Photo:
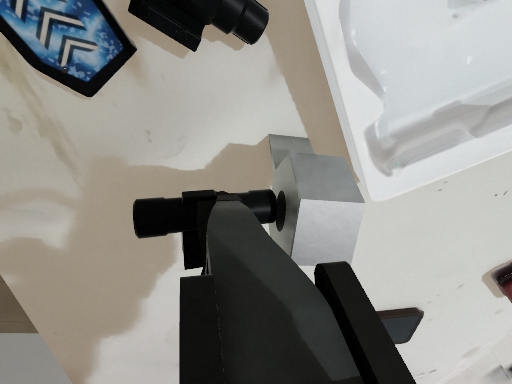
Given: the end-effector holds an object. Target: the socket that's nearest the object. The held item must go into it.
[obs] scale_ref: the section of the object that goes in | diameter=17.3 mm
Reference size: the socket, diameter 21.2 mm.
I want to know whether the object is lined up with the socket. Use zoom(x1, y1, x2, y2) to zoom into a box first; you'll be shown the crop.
zoom(160, 120, 330, 290)
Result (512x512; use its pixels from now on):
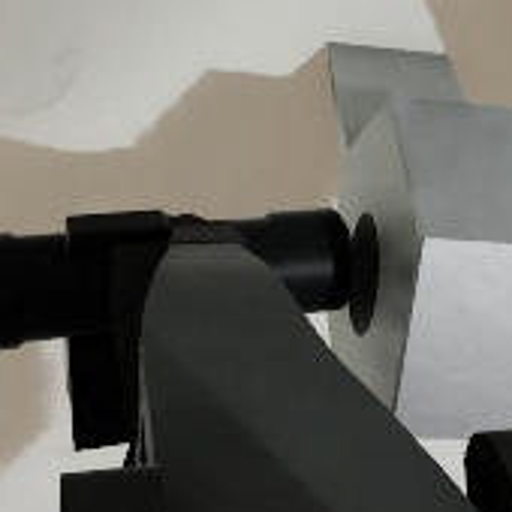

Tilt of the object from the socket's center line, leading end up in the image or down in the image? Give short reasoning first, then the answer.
Leading end at [338, 258]
50 mm back along its center line: [27, 288]
If it were straight, that would be at [31, 239]
The difference has a component of 48.7 px down in the image
At about 6.5 px/mm, that's 48.7 / 6.5 = 7.5 mm
Its rear end leans asin(7.5 / 50) = 9° that way, so its leading end points up in the image
Answer: up

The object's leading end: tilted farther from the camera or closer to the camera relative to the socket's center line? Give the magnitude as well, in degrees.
farther, 8°

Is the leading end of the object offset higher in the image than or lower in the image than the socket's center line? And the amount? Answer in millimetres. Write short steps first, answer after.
Leading end at [338, 258], socket at [362, 274]
Gap along the axis ≈ 4.5 mm
Pushed straight in, it lands at [364, 259]
Its miss has a component of 14.4 px up in the image
Scale that way ≈ 5.9 px/mm
Offset = 14.4 / 5.9 = 2.4 mm
Answer: higher, 2.4 mm

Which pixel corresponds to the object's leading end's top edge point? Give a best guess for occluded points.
[334, 206]

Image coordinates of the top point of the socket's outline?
[365, 211]

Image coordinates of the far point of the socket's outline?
[347, 272]

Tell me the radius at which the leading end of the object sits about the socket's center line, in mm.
2.6 mm
